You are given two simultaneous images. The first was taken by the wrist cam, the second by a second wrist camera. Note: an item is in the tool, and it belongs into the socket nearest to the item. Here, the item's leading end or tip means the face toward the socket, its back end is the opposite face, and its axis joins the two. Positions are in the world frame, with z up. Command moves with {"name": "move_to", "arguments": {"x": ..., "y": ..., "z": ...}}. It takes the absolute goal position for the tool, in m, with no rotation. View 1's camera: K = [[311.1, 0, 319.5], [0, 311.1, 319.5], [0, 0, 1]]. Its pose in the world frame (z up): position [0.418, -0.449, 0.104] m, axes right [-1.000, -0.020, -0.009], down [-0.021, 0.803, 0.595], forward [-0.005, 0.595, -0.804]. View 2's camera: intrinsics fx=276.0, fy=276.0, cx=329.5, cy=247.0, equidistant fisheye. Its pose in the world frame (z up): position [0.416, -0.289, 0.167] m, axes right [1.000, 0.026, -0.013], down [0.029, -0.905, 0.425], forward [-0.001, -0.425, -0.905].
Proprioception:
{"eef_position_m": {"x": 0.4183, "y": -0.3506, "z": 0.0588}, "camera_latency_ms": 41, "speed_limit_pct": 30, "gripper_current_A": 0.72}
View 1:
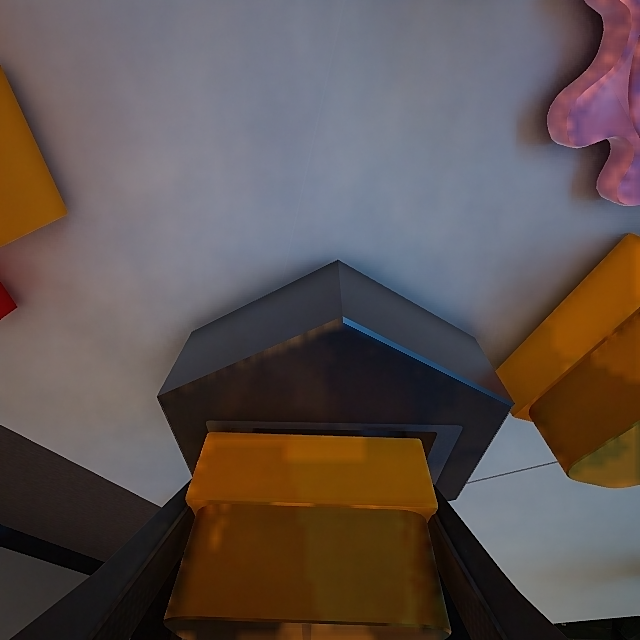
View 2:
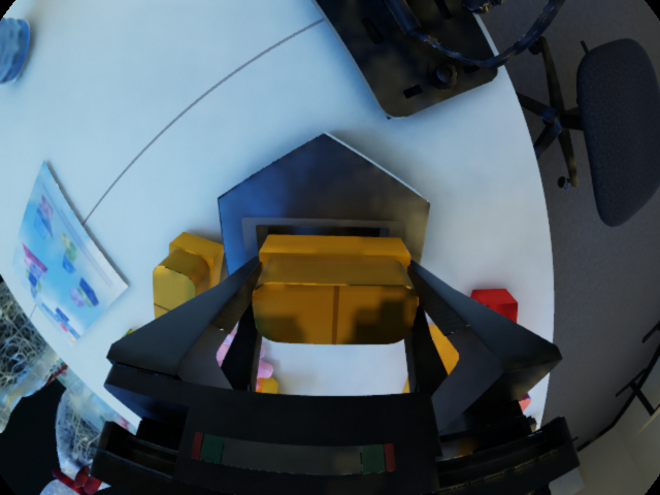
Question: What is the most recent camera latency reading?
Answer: 41 ms

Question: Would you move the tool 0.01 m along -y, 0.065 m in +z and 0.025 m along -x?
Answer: {"name": "move_to", "arguments": {"x": 0.3933, "y": -0.3606, "z": 0.1238}}
